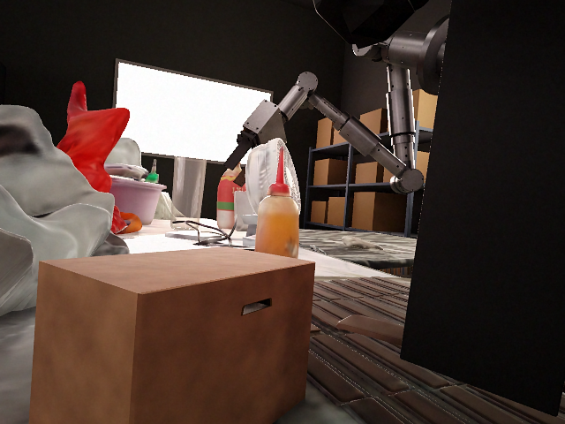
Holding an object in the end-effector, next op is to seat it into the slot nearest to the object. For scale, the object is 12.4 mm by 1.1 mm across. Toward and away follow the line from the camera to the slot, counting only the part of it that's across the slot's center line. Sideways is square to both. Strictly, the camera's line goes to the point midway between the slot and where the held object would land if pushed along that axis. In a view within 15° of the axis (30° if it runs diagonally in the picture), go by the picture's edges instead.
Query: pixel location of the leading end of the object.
(343, 319)
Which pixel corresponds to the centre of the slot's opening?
(257, 306)
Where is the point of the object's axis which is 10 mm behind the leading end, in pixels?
(381, 329)
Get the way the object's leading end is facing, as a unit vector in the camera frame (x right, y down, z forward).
[-0.82, -0.08, 0.56]
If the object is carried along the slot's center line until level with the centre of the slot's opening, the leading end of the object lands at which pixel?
(253, 295)
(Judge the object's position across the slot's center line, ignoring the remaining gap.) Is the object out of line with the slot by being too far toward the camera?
Yes
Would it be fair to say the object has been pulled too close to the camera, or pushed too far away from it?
pulled
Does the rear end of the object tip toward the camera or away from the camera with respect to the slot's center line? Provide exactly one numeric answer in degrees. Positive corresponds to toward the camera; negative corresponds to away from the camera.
0.0
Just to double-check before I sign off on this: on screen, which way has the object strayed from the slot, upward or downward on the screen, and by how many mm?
Upward, 2.7 mm
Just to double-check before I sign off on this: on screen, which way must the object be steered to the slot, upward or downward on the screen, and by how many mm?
Downward, 2.7 mm
